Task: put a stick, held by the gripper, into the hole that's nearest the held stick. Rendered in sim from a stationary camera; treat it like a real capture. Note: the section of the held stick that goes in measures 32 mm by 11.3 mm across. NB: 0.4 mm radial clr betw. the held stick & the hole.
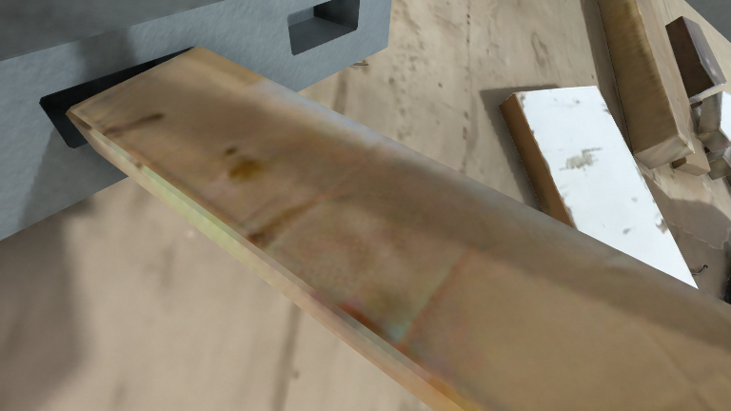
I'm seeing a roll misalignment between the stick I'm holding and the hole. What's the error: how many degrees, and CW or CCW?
6° CCW

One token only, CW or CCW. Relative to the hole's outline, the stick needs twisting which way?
CW

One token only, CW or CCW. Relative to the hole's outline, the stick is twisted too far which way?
CCW

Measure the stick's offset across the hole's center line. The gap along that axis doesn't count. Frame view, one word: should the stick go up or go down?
down

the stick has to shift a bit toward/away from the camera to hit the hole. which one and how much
toward, 1.9 mm

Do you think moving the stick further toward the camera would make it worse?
No
